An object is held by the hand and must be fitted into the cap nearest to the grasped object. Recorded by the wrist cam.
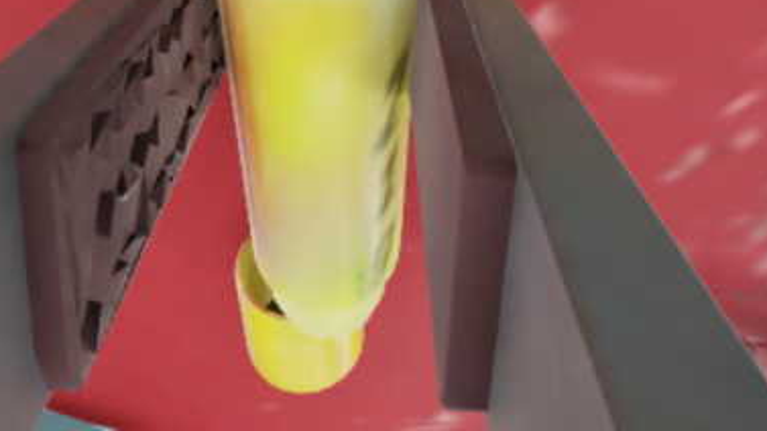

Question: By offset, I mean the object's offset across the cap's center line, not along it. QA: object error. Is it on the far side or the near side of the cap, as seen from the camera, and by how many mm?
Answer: Near side, 7 mm

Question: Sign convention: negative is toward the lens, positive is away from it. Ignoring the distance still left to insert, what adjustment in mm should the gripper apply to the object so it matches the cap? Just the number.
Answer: 7

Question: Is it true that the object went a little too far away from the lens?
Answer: No

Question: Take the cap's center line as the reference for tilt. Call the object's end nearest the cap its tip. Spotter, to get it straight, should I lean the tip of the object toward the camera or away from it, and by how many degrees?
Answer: Toward the camera, 3°

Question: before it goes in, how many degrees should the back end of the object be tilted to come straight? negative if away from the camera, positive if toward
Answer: -3°

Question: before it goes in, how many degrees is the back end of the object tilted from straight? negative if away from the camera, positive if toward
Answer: +3°

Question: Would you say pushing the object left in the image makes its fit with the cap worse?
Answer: No
